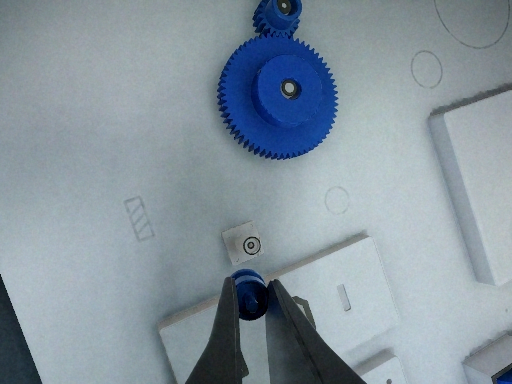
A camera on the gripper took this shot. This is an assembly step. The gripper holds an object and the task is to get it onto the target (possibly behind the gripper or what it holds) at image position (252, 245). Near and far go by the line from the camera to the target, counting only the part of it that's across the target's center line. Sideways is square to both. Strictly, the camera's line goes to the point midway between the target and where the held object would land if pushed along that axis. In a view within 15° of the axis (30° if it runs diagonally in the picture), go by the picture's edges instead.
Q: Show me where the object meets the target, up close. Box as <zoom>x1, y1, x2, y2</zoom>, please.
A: <zoom>160, 200, 300, 340</zoom>
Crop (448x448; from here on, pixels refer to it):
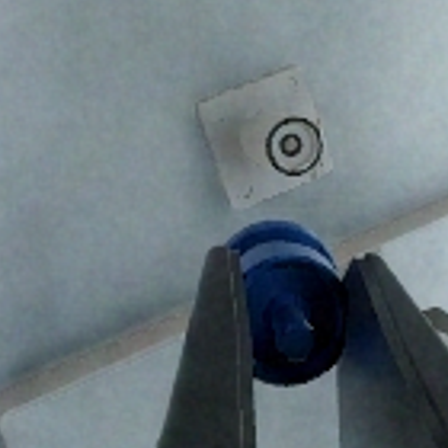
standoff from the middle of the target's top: 29.9 mm
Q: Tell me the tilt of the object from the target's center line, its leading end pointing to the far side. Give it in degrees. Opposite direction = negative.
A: 7
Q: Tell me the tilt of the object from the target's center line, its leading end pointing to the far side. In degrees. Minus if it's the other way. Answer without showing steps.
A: 7
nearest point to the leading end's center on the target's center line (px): (369, 169)
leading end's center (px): (273, 283)
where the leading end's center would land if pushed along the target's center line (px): (214, 239)
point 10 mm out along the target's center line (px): (317, 153)
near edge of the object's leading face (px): (216, 254)
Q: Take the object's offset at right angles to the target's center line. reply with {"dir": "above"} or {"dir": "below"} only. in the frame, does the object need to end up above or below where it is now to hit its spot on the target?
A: {"dir": "above"}
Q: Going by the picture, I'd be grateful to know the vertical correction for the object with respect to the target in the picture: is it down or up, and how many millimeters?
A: Up, 16.5 mm
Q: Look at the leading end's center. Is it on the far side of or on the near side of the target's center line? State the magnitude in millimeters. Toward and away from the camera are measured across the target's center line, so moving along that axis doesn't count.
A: 4.7 mm to the near side
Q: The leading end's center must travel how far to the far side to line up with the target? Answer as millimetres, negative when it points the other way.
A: 4.7
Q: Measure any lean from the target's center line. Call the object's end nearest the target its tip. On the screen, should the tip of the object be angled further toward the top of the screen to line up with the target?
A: No
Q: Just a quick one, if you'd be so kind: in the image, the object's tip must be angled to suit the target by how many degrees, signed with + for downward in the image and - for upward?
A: +7°
